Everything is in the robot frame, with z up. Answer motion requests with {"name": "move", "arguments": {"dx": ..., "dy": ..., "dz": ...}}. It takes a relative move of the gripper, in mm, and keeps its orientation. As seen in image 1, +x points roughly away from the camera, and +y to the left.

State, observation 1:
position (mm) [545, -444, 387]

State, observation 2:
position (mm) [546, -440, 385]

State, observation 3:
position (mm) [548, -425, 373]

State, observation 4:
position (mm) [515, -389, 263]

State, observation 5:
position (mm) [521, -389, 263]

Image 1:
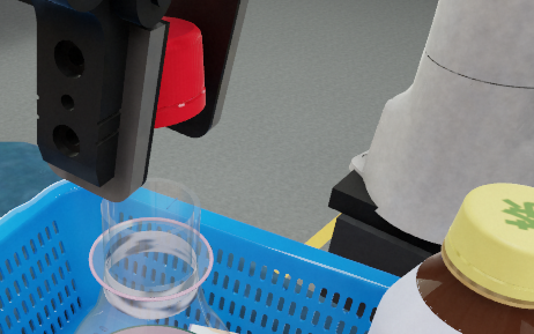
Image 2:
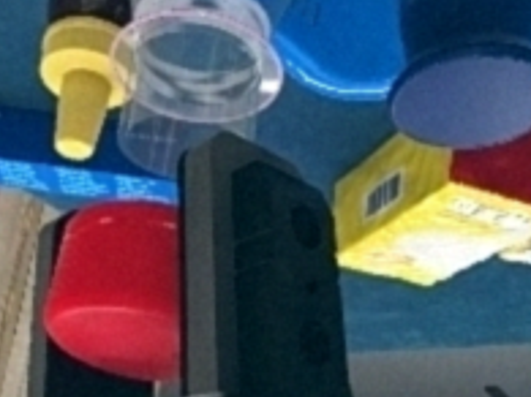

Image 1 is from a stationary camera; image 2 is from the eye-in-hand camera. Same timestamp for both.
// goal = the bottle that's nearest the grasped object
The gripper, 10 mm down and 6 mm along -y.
{"name": "move", "arguments": {"dx": 0, "dy": -6, "dz": -10}}

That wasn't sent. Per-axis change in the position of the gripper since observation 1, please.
[-24, 55, -124]
